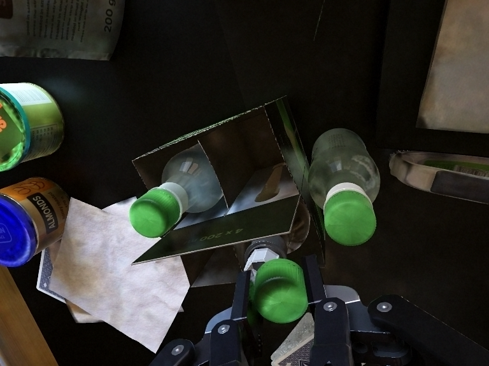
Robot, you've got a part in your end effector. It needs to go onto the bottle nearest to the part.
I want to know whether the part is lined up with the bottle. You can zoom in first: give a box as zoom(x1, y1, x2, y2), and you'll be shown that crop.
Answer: zoom(220, 190, 350, 320)
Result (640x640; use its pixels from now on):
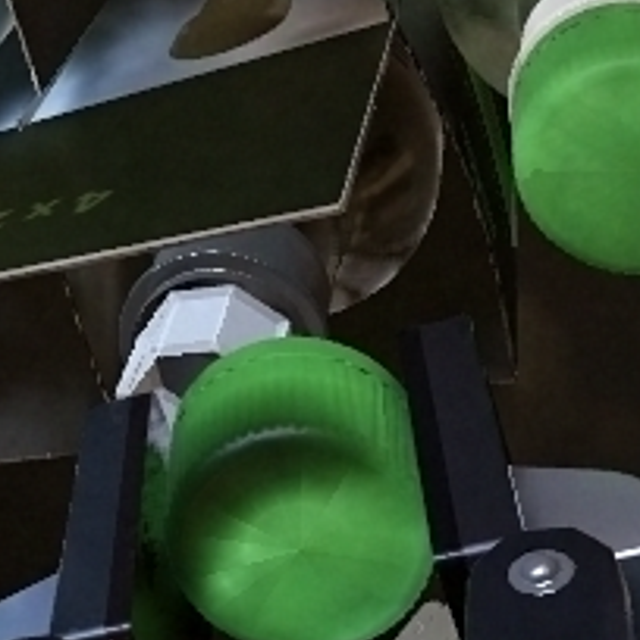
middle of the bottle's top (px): (201, 416)
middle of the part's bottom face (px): (296, 446)
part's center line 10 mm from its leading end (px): (298, 504)
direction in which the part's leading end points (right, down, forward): [0.08, -0.29, 0.95]
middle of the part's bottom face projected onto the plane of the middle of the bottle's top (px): (315, 357)
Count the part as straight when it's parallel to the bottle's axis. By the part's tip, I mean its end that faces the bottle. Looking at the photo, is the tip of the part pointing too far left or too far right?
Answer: It's pointing too far left.
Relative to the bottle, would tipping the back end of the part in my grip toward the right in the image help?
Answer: No
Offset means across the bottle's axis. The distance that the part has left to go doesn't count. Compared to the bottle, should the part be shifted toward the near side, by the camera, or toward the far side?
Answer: Toward the far side, 11.8 mm.
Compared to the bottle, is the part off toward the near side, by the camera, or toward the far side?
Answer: Toward the near side, 11.8 mm.
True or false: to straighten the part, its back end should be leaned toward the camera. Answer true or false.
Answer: false
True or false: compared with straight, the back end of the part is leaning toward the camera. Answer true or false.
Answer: true
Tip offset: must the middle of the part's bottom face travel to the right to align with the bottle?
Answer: no
